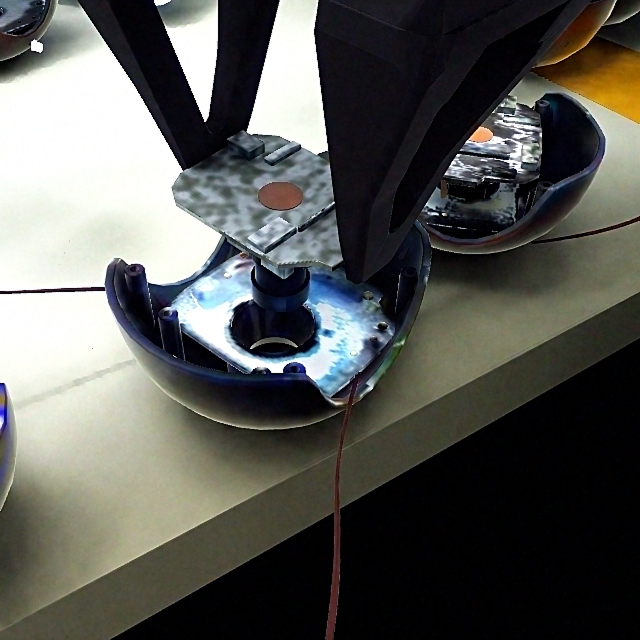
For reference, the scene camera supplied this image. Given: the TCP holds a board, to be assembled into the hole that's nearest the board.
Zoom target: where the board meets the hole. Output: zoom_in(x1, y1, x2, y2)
zoom_in(160, 80, 460, 380)
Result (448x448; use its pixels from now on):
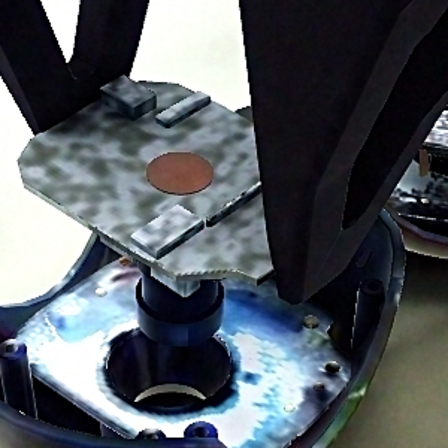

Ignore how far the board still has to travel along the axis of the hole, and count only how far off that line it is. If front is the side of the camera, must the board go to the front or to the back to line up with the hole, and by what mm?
To the front, 1.5 mm.

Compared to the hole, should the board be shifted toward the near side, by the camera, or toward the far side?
Toward the near side, 1.5 mm.

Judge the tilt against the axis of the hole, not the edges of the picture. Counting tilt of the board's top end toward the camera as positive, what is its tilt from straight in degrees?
4°

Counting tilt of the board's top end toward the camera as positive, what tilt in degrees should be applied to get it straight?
-4°
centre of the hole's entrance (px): (169, 361)
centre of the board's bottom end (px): (179, 316)
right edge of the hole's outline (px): (231, 360)
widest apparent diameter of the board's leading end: 86 px
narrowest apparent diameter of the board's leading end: 61 px
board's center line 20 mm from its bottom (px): (179, 235)
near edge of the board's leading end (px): (180, 348)
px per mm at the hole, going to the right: 5.2
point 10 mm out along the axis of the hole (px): (168, 322)
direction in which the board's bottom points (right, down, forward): [-0.04, 0.68, 0.74]

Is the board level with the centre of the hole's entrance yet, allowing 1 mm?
no
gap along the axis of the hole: 10.1 mm
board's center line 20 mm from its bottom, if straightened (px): (177, 230)
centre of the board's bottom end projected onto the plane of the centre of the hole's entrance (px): (180, 356)
